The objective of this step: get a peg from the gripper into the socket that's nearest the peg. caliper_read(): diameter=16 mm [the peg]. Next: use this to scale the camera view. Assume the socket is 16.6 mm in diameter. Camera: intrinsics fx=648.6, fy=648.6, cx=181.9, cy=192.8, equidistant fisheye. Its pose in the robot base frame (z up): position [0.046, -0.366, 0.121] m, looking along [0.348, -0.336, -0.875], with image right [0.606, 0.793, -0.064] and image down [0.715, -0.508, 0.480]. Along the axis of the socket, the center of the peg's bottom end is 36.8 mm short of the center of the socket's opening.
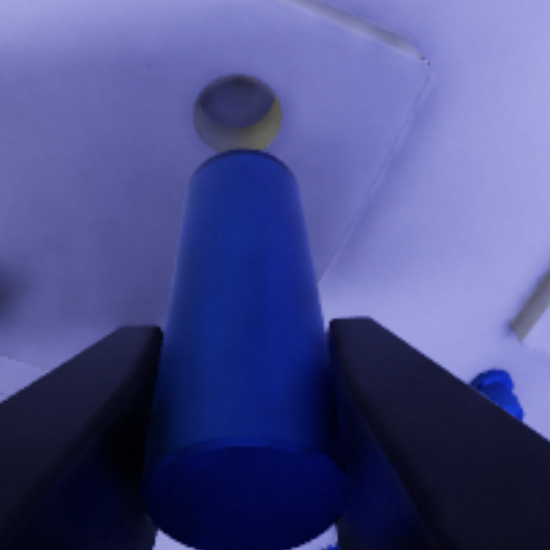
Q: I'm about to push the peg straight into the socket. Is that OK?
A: Not yet. Move the peg 2 mm away from the viewer. Then slide it straight in.
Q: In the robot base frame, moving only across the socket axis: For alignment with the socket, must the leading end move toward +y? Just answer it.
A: No
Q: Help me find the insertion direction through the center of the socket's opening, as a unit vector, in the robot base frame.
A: [0.00, 0.00, -1.00]
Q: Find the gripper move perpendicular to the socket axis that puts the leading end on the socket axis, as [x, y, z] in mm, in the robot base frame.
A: [1.8, -1.7, 0.0]
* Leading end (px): (243, 200)
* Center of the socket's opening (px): (237, 117)
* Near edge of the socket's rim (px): (235, 75)
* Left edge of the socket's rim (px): (193, 118)
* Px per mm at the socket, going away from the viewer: 4.9
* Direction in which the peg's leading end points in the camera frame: [0.07, -0.46, 0.89]
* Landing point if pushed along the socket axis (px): (239, 104)
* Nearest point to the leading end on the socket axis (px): (240, 216)
